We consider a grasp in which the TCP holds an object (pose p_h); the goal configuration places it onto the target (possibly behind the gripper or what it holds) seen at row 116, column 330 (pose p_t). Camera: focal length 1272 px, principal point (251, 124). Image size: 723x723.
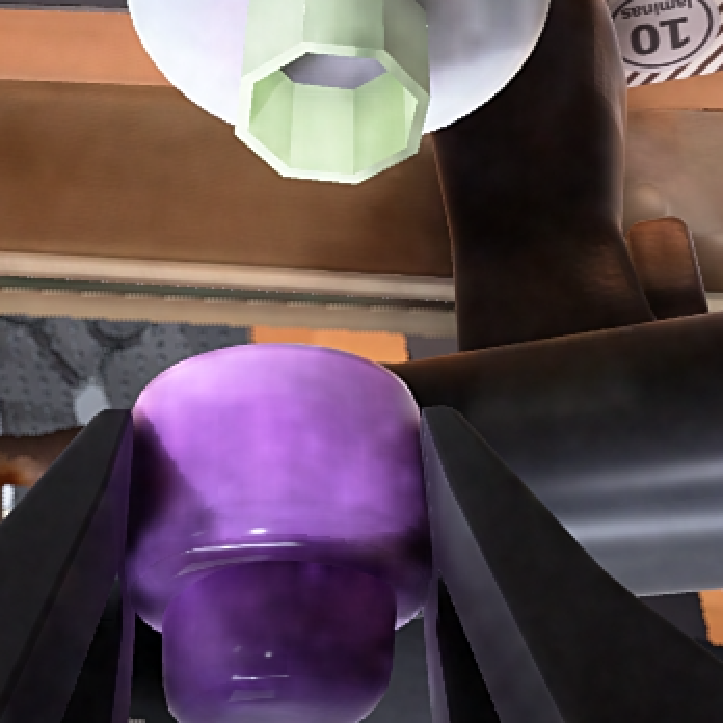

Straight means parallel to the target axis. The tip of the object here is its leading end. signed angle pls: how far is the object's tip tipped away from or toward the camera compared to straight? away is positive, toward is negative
-4°
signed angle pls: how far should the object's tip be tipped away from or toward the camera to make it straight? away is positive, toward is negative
+4°
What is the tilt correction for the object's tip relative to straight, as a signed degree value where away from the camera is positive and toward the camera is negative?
+4°
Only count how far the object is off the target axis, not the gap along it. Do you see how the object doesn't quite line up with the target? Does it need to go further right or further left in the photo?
It needs to go further right.
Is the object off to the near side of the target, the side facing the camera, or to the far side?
far
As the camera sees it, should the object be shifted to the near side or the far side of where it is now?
the near side
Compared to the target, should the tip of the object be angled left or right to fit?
Right.
